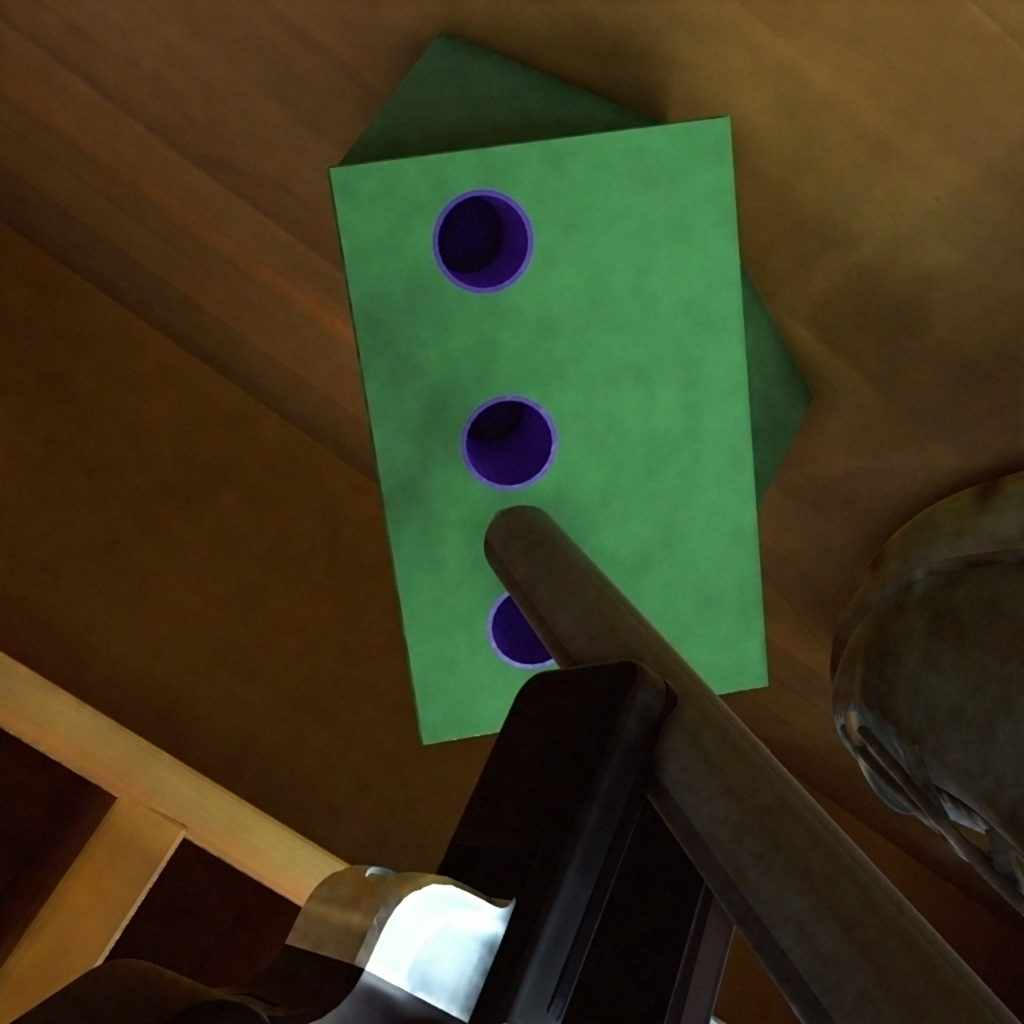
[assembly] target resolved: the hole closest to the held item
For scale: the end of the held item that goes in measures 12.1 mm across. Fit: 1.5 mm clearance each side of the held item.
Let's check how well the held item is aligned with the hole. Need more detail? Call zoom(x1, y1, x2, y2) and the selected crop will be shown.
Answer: zoom(400, 340, 700, 640)
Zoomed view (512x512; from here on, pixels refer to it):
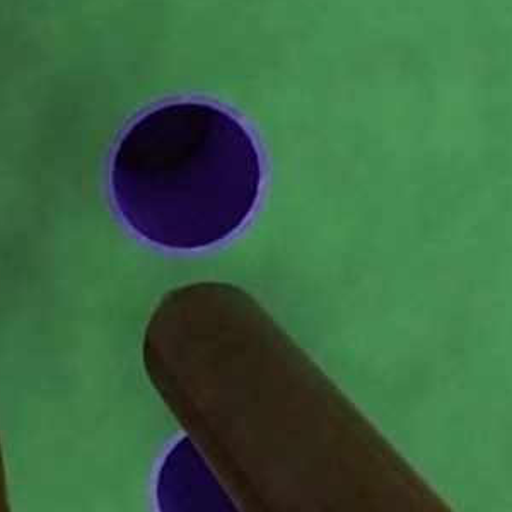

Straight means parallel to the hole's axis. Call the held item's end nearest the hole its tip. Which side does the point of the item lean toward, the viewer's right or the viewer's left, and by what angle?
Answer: The viewer's left, 7.9°

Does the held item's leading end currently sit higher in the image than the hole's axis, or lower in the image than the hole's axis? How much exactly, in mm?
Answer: lower, 8.9 mm

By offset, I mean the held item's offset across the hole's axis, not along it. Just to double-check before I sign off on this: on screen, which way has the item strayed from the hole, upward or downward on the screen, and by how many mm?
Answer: Downward, 8.9 mm

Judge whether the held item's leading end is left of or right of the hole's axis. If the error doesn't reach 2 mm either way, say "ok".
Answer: left

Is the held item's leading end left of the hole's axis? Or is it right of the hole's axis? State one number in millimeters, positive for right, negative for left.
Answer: -3.1

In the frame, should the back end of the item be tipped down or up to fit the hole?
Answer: up

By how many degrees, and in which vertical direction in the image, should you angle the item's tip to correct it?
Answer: 2.8° down

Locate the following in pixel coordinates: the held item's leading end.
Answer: (174, 303)

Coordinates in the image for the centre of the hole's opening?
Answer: (186, 176)

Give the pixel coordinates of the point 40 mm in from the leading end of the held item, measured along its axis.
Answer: (303, 465)

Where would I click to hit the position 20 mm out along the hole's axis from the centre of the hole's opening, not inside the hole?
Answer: (212, 222)

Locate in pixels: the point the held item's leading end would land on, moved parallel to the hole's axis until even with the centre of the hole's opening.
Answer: (156, 261)

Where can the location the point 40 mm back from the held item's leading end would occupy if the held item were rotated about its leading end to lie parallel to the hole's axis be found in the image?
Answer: (233, 446)
